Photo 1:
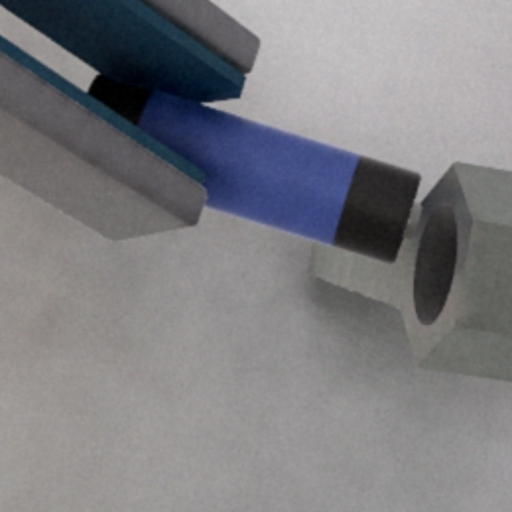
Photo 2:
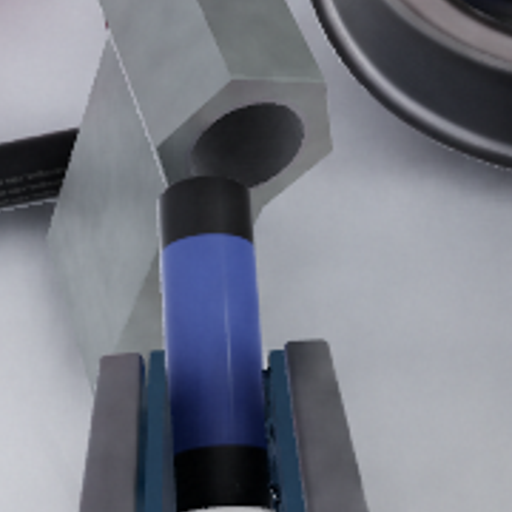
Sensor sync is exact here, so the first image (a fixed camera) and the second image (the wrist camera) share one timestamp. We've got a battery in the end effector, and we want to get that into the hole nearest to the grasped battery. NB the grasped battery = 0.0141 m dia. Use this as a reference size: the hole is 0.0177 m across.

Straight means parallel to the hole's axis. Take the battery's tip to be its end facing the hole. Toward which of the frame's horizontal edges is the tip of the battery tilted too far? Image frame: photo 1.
Toward the bottom edge
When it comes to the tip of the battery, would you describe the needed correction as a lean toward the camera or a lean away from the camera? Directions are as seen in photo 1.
Away
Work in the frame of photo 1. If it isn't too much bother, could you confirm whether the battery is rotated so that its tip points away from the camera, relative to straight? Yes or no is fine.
No
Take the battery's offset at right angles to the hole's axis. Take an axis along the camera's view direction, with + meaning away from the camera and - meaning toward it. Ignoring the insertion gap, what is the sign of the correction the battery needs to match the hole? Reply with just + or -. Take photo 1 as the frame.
-
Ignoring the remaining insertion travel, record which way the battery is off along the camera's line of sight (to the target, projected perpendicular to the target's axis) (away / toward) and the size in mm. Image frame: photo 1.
Away, 6.5 mm
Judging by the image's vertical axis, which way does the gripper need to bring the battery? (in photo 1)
Down
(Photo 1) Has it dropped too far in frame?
No
